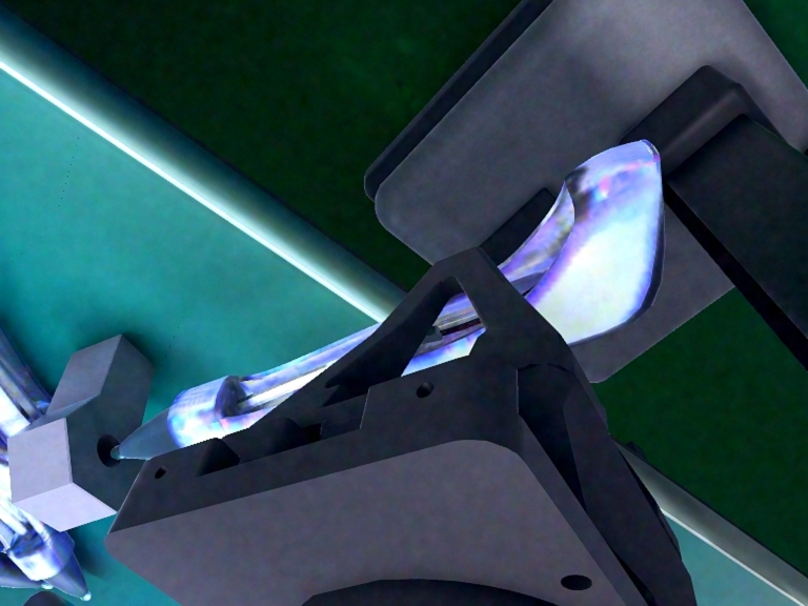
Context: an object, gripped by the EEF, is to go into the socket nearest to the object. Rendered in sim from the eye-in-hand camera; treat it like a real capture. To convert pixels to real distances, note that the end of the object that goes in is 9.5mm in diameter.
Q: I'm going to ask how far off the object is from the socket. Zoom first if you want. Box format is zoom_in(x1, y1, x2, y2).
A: zoom_in(70, 390, 200, 520)
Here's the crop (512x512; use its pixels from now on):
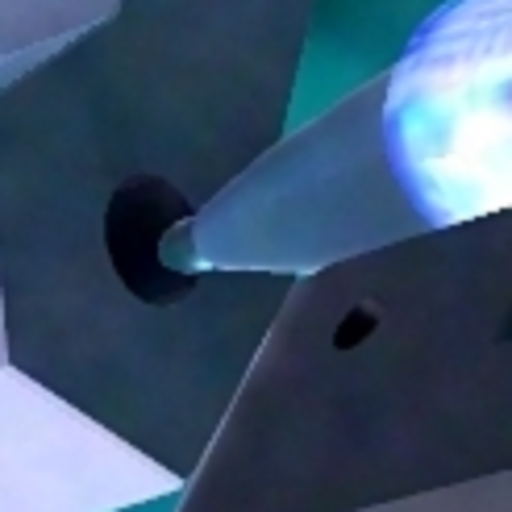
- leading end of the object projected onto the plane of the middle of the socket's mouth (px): [161, 256]
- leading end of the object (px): [170, 253]

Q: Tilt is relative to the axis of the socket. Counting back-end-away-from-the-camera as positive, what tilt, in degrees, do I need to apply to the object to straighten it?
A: 8 degrees

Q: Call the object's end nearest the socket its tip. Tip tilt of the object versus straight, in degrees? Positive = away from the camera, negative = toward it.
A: +8°
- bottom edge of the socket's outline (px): [175, 305]
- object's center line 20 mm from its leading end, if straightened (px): [376, 182]
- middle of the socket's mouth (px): [154, 239]
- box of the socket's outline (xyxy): [104, 173, 202, 306]
